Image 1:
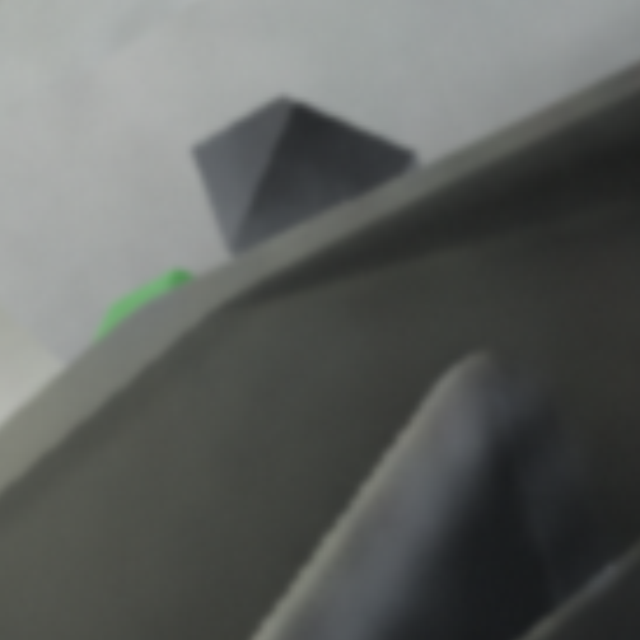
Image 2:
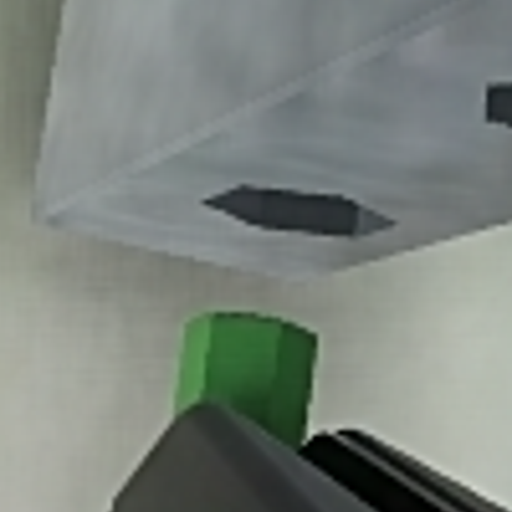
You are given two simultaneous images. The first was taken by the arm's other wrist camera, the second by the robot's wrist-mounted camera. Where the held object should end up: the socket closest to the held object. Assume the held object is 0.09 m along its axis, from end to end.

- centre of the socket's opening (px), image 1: (319, 204)
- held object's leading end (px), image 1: (203, 337)
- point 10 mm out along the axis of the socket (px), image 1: (247, 376)
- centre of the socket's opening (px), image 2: (300, 213)
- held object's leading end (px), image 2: (252, 324)
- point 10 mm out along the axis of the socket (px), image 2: (278, 385)
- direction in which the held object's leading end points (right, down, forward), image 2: [0.13, -0.98, 0.12]
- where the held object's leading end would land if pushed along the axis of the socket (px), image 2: (265, 222)
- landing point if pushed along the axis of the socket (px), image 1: (247, 235)

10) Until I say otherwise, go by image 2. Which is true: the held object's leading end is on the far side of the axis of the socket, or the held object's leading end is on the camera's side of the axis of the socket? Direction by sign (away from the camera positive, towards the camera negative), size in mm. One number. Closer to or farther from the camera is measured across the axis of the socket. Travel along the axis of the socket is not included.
3.6

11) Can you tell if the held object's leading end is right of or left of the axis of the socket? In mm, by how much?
left, 1.9 mm

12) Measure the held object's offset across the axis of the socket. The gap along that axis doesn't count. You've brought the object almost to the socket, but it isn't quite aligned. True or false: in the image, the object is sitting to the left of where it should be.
True

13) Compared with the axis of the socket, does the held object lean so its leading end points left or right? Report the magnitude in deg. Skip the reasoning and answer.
right, 0.2 degrees
